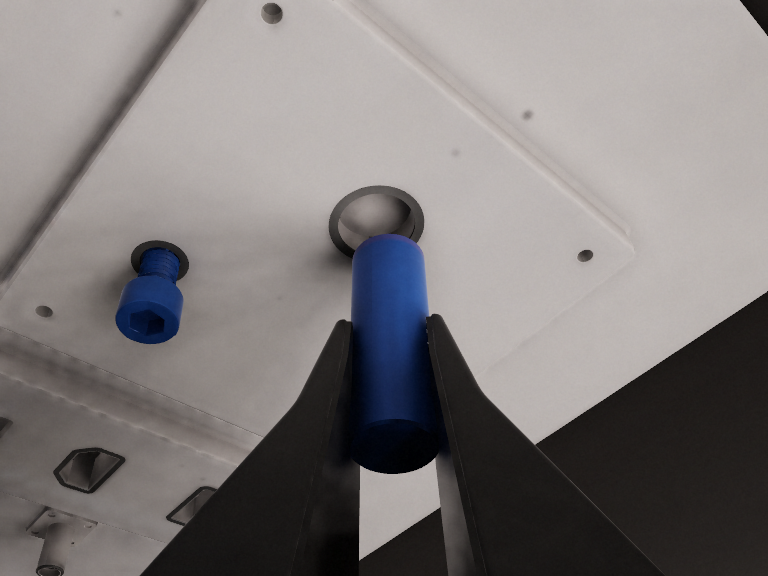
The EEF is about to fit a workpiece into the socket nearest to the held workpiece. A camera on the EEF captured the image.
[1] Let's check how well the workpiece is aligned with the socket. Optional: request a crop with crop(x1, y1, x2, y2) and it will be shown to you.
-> crop(210, 150, 580, 520)
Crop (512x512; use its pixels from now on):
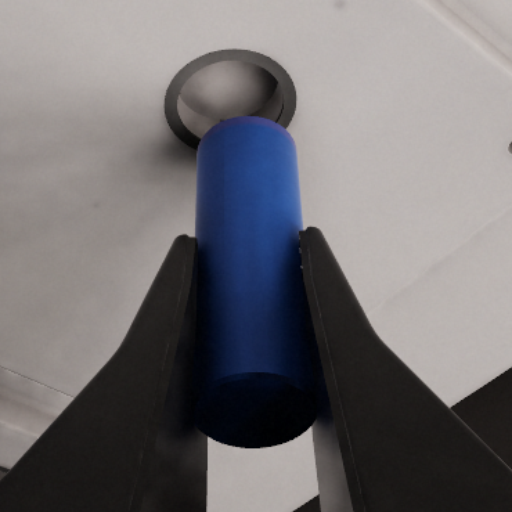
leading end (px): [246, 153]
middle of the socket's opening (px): [230, 104]
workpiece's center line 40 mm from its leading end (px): [252, 354]
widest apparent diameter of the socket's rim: 107 px
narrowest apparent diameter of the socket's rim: 86 px
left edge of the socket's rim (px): [177, 112]
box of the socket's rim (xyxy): [177, 60, 283, 146]
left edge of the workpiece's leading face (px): [197, 157]
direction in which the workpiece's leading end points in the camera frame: [-0.01, -0.68, 0.73]
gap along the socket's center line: 6 mm
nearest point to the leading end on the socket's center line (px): [233, 129]
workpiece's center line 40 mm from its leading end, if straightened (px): [275, 349]
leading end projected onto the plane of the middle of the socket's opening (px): [243, 128]

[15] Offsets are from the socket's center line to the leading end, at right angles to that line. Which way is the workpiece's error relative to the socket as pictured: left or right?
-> Right

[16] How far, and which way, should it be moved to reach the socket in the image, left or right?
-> 2 mm left

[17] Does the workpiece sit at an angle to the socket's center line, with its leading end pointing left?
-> no

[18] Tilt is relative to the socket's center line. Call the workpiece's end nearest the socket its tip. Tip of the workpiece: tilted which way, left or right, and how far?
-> 4° to the right

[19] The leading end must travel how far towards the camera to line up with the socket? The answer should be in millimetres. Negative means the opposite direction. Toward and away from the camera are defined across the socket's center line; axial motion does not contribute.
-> 5

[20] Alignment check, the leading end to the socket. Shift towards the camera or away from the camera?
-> towards

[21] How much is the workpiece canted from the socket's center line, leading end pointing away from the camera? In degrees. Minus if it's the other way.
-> -1
